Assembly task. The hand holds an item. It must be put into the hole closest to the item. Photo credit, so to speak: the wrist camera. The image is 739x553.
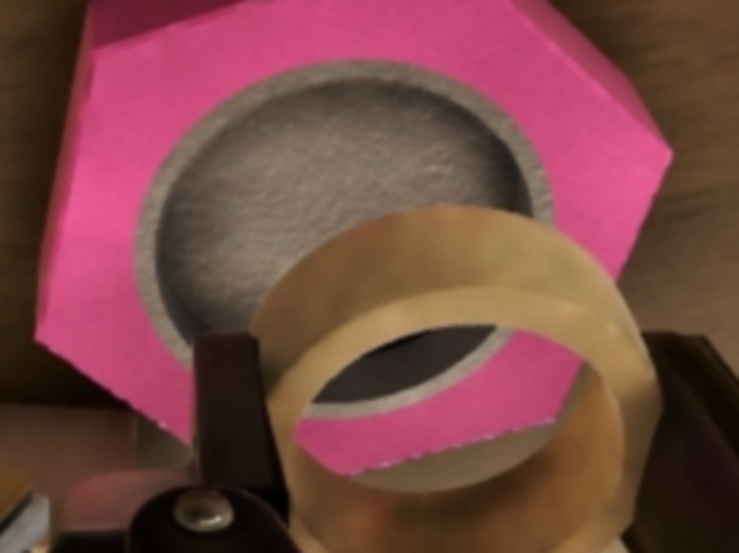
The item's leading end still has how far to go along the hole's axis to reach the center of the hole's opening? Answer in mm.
21.0 mm
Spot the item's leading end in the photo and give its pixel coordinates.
(432, 372)
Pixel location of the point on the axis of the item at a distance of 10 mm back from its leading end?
(447, 432)
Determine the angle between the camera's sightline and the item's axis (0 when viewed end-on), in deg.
38
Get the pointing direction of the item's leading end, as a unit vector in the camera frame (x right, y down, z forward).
[-0.01, -0.59, 0.81]
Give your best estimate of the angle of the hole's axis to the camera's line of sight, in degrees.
33
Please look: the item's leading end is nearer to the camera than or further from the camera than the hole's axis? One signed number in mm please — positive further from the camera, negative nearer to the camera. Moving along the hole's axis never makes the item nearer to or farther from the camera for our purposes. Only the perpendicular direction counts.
3.6
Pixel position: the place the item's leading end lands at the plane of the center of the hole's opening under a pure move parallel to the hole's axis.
(402, 264)
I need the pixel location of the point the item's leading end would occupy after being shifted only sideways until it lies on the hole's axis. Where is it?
(368, 359)
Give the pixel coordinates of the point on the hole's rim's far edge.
(382, 397)
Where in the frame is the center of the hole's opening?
(343, 252)
